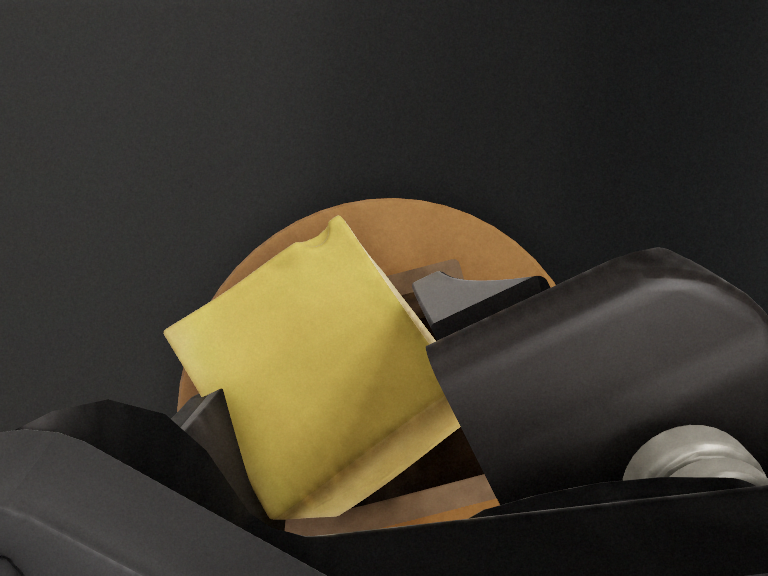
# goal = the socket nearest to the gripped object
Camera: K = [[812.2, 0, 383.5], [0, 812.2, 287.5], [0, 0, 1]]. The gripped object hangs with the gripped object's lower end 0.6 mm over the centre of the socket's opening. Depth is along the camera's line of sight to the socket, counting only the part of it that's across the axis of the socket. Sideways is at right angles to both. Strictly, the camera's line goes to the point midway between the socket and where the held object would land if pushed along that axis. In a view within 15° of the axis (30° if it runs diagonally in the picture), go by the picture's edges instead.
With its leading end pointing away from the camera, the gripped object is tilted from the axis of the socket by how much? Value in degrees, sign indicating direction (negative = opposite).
0
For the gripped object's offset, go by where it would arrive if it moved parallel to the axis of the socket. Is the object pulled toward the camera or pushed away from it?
pushed
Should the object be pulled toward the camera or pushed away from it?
pulled
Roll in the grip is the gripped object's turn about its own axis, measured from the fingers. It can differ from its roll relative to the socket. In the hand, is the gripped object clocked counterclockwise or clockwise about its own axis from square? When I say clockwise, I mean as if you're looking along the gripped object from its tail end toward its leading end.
Counterclockwise
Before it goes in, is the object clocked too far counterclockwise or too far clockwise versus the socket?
counterclockwise
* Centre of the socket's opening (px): (372,398)
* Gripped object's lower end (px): (360,389)
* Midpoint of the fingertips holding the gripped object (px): (339,389)
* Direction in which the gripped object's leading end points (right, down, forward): [0.22, 0.25, 0.94]
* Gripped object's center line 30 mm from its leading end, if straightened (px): (311,364)
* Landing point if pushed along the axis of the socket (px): (361,390)
